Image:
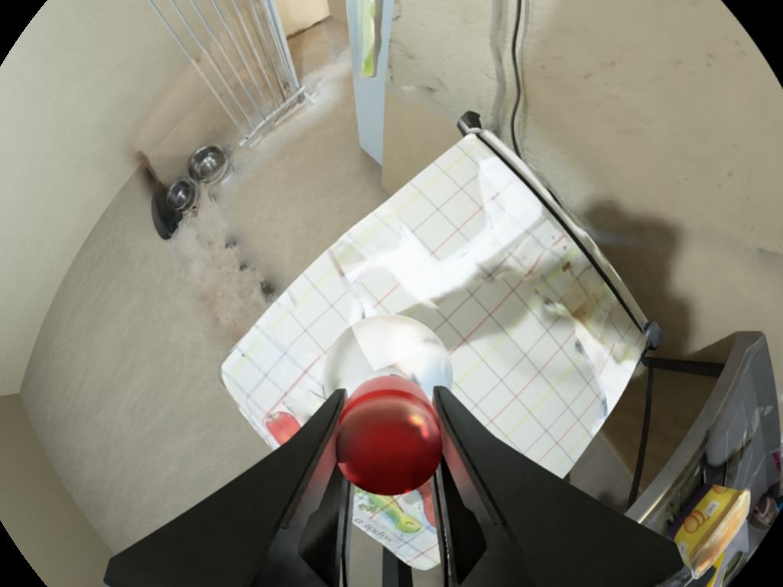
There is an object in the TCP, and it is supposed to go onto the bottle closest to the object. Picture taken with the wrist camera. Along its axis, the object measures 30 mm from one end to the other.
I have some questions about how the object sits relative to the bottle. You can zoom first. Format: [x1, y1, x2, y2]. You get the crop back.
[300, 290, 470, 460]
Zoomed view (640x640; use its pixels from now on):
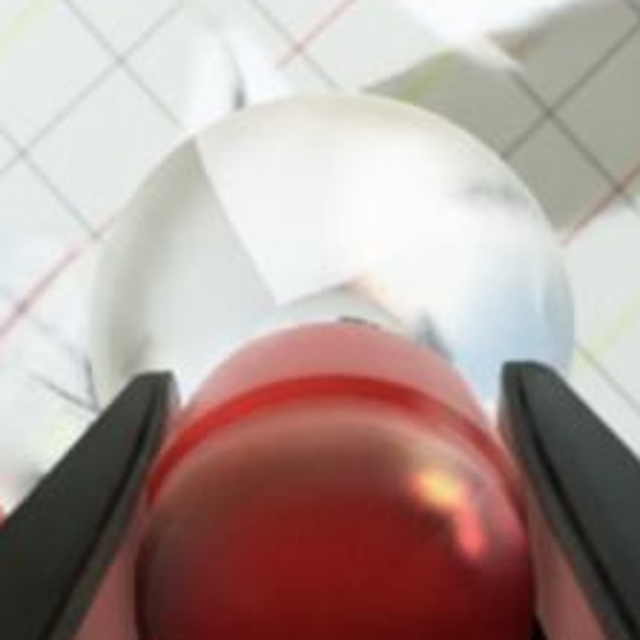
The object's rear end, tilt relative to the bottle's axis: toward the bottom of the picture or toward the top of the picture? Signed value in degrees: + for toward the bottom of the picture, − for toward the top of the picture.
0
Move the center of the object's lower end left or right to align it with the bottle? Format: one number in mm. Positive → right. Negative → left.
0
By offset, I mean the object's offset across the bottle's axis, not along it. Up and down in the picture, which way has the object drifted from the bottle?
Up
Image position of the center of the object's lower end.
x=335, y=476
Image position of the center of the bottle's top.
x=332, y=415
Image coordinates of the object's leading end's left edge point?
x=171, y=473
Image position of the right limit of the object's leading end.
x=498, y=473
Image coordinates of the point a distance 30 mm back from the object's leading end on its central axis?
x=335, y=621
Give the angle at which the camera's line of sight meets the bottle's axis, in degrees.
15 degrees
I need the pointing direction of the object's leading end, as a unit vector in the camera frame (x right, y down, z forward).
[-0.01, 0.08, 1.00]
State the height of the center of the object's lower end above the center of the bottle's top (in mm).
27 mm
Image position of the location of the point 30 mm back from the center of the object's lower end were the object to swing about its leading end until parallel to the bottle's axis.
x=335, y=623
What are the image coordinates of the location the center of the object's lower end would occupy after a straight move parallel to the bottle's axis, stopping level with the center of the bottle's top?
x=334, y=400
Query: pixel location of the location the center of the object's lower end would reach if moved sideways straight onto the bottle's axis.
x=331, y=494
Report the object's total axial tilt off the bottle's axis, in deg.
0 degrees
